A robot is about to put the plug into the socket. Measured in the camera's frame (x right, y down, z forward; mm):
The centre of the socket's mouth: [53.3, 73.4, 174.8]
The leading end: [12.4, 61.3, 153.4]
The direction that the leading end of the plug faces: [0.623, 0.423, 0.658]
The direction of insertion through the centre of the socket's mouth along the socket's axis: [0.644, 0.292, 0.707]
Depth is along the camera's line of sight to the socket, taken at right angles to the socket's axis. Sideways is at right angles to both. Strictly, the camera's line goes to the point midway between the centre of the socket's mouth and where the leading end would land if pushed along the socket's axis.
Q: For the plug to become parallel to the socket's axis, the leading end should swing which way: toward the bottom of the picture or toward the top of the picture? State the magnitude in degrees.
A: Up, 8°
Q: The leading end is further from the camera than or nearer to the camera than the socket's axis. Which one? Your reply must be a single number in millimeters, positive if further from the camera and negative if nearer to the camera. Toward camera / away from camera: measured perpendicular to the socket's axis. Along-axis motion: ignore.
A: 15.6
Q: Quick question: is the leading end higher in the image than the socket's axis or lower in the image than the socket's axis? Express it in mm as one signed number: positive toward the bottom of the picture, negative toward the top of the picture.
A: -3.0
